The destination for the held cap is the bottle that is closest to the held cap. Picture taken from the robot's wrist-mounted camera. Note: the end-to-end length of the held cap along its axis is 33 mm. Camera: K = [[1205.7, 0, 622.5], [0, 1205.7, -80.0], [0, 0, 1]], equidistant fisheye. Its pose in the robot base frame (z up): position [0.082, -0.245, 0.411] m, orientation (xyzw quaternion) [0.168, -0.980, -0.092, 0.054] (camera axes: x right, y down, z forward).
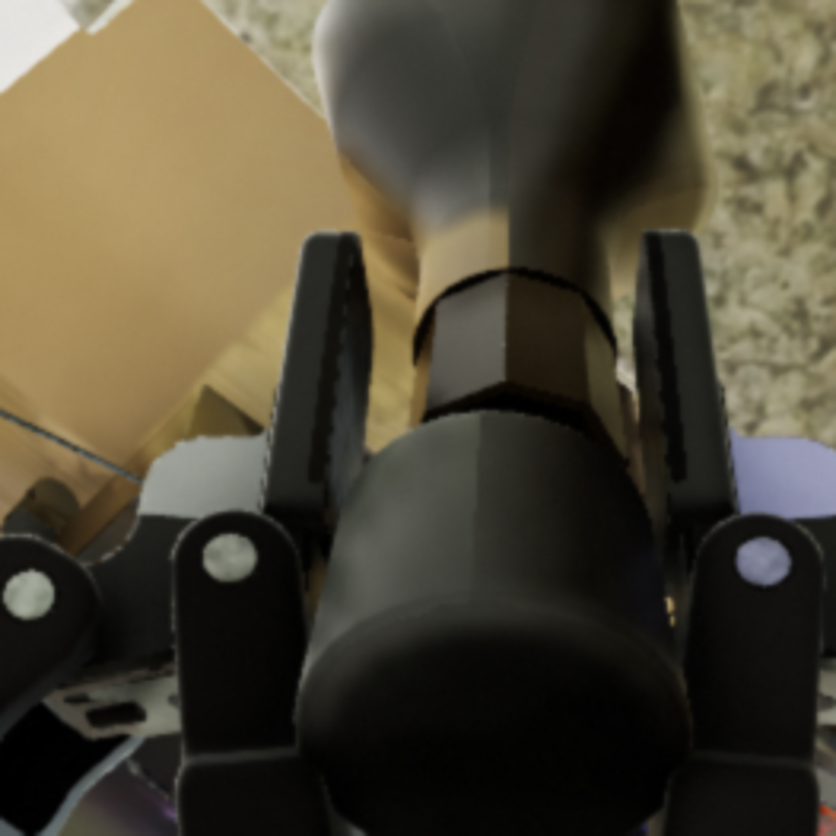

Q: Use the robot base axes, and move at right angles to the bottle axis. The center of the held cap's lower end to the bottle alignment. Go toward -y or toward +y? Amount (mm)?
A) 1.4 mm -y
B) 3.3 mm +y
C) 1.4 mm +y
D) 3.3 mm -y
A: B

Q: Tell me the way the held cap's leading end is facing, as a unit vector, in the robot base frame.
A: [-0.04, 0.13, -0.99]

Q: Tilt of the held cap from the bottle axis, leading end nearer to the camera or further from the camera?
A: Further

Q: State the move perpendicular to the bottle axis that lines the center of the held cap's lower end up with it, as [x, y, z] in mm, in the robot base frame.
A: [-2.9, 3.3, 0.0]

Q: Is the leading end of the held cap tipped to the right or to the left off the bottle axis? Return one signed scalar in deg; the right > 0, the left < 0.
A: -0.2

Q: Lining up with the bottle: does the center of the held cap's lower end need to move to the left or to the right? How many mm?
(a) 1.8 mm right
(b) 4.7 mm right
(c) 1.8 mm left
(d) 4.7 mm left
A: a

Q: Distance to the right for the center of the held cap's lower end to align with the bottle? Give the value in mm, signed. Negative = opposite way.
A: +1.8

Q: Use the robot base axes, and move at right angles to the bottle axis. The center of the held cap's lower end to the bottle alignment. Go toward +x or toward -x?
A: -x

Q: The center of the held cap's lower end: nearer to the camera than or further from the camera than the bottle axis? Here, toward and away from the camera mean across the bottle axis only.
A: Nearer

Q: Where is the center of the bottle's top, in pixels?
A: (513, 471)

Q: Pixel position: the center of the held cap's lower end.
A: (495, 537)

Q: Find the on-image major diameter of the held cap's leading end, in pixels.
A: 309 px

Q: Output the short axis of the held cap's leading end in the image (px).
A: 247 px

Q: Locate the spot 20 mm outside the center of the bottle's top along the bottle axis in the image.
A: (513, 589)

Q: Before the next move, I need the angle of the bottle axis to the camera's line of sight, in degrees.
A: 37.7°

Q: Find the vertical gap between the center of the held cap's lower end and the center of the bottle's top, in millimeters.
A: 16.4 mm

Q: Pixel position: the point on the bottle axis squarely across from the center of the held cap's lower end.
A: (513, 566)

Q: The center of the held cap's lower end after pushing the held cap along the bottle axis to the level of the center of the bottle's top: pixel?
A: (497, 444)

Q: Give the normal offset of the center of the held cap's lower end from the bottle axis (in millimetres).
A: 4.4 mm
